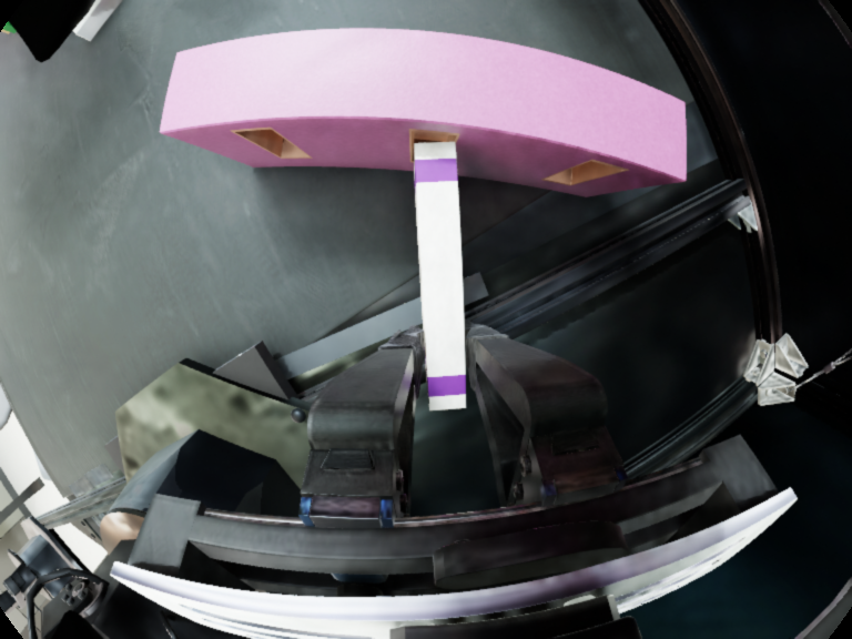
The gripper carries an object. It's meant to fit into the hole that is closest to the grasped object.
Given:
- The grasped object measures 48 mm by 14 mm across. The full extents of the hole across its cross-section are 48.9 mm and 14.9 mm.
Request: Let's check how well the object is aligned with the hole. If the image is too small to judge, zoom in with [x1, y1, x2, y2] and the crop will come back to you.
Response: [240, 40, 610, 410]
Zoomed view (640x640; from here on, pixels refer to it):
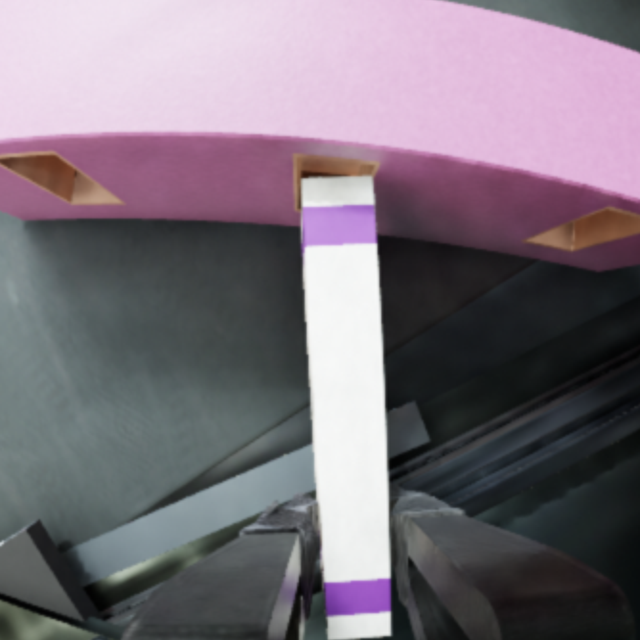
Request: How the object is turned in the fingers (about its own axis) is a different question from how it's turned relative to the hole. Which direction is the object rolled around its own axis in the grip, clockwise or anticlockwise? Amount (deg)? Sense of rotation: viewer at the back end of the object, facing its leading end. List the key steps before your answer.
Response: Across its leading end, its midline runs from (300, 204) to (360, 201)
Square in the fingers, that would run from (300, 204) to (360, 201)
So it's rolled about 0°
=> 0 degrees
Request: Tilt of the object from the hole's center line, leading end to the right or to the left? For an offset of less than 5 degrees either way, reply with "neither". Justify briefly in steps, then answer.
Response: Leading end at (330, 202)
50 mm back along its center line: (342, 414)
If it were straight, that would be at (311, 413)
The difference has a component of 31.4 px to the right
At about 4.26 px/mm, that's 31.4 / 4.26 = 7.4 mm
Its back end leans asin(7.4 / 50) = 9° that way, so its leading end points to the left
=> left
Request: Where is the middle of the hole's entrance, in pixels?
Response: (329, 190)
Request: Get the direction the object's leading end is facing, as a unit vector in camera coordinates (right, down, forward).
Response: [-0.06, -0.97, -0.23]
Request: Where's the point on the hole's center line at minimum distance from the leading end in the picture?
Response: (329, 200)
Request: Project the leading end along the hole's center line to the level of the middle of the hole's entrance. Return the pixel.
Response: (331, 193)
